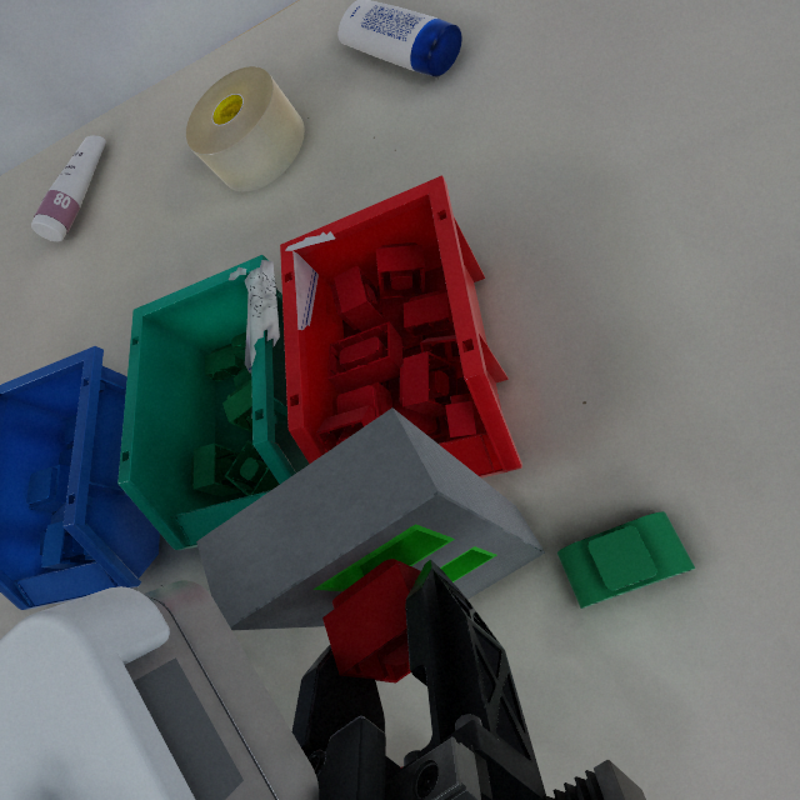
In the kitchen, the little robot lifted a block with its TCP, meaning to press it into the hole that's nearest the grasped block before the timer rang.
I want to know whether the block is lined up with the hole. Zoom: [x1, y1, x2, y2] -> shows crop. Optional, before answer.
[180, 480, 480, 780]
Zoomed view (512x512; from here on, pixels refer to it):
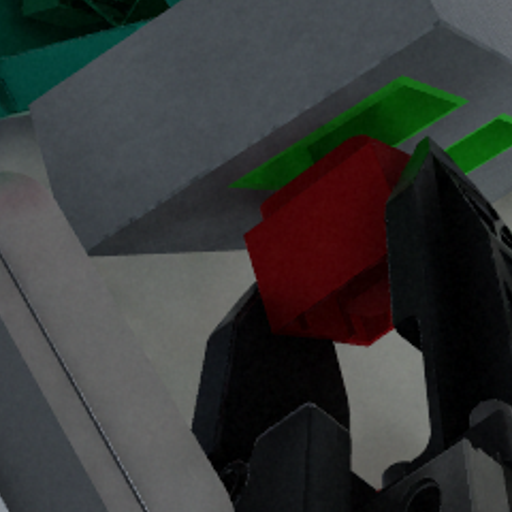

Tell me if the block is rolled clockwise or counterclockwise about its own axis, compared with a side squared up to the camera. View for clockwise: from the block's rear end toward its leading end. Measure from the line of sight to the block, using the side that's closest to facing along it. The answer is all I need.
Counterclockwise

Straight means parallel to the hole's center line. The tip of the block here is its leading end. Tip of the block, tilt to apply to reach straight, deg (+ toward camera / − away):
12°

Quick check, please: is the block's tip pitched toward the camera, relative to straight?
No

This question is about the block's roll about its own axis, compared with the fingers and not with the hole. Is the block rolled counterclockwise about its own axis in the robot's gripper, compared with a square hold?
No

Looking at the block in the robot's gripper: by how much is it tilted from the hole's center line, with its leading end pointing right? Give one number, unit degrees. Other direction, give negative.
2

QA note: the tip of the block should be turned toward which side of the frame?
Left

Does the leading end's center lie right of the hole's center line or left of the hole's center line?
Left

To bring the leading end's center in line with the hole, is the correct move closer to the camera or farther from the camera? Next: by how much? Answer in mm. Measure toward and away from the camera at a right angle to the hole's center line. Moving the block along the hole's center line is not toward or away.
Farther, 1.2 mm
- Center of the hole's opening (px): [357, 140]
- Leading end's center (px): [342, 183]
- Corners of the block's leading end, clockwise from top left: [252, 208], [357, 129], [427, 160], [330, 231]
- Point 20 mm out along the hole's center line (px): [400, 234]
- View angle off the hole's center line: 75°
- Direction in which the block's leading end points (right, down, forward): [-0.37, -0.65, 0.67]
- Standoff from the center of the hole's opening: 6.7 mm
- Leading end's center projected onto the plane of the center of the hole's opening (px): [329, 152]
